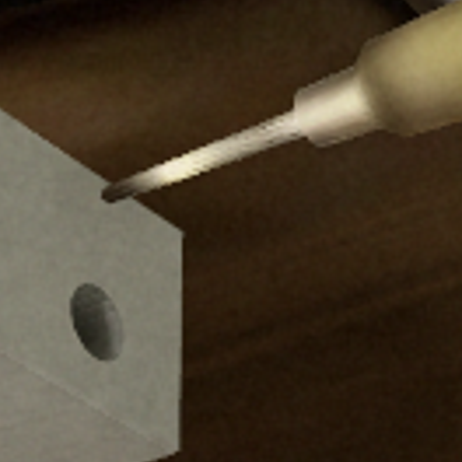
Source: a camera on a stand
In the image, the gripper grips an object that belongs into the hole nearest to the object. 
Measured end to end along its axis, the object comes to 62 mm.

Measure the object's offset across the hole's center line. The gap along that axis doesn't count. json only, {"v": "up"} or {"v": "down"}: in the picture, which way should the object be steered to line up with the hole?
{"v": "down"}
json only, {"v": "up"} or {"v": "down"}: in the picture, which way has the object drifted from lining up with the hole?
{"v": "up"}
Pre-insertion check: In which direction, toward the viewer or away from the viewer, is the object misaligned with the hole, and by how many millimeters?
Away from the viewer, 4 mm
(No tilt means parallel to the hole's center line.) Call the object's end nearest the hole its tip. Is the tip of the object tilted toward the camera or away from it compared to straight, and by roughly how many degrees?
Toward the camera, 2°
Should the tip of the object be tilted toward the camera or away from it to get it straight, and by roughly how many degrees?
Away from the camera, 2°
